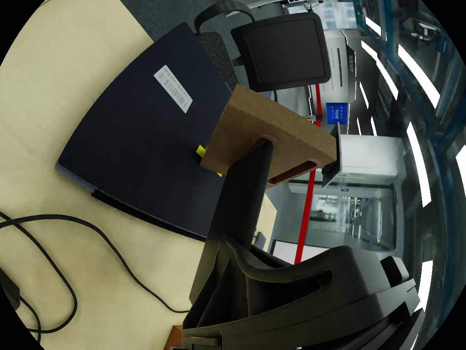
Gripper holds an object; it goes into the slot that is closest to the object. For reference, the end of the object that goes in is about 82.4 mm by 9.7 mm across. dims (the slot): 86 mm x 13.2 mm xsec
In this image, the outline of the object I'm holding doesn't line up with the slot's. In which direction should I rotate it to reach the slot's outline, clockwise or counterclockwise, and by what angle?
Counterclockwise, 5.4°.

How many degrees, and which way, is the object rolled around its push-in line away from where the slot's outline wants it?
5.4° clockwise.
